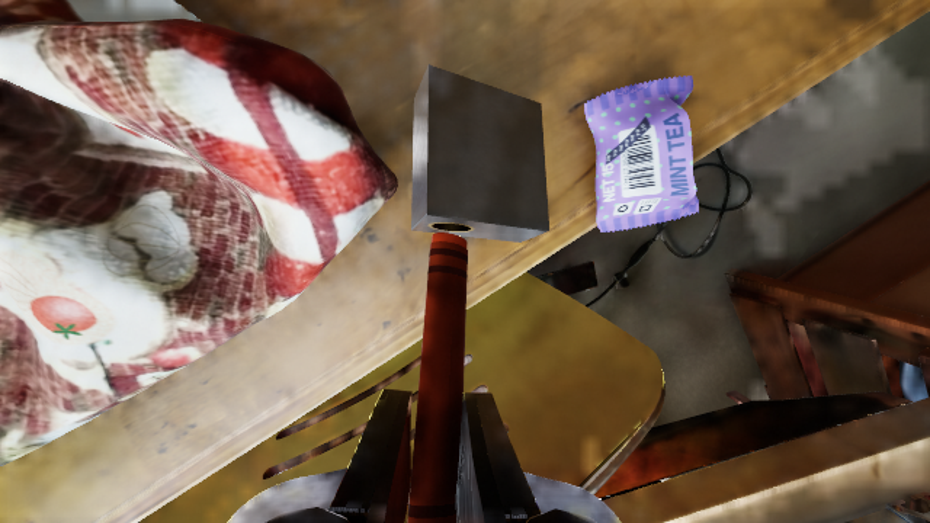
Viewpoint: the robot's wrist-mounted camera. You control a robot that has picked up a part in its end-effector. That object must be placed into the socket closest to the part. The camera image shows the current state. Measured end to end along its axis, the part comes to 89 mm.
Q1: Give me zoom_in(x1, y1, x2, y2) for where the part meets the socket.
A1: zoom_in(330, 180, 550, 400)
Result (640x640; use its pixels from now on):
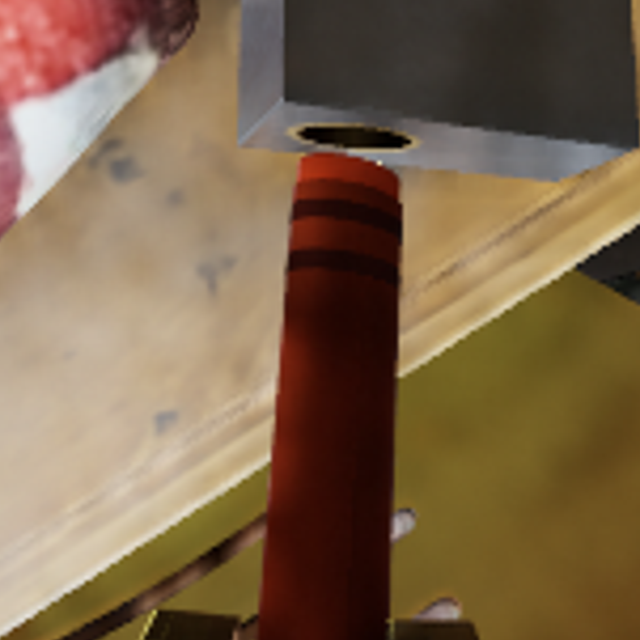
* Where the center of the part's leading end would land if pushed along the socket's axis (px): (350, 129)
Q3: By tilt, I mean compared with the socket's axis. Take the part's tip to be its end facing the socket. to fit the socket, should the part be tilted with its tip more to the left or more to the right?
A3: left
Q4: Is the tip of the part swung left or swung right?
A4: It's swung right.
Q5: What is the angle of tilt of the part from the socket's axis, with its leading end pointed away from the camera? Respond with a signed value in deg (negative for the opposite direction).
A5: 11
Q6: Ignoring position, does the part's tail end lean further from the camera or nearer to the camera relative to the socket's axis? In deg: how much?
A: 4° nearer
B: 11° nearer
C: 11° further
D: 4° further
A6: B
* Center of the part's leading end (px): (350, 168)
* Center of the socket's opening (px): (355, 138)
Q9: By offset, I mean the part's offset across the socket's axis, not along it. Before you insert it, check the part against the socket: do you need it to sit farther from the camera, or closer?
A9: Farther
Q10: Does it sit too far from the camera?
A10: No.
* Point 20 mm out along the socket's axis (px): (356, 324)
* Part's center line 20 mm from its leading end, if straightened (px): (351, 364)
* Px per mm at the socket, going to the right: 9.3
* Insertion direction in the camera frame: [-0.01, -0.98, 0.19]
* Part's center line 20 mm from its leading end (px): (339, 358)
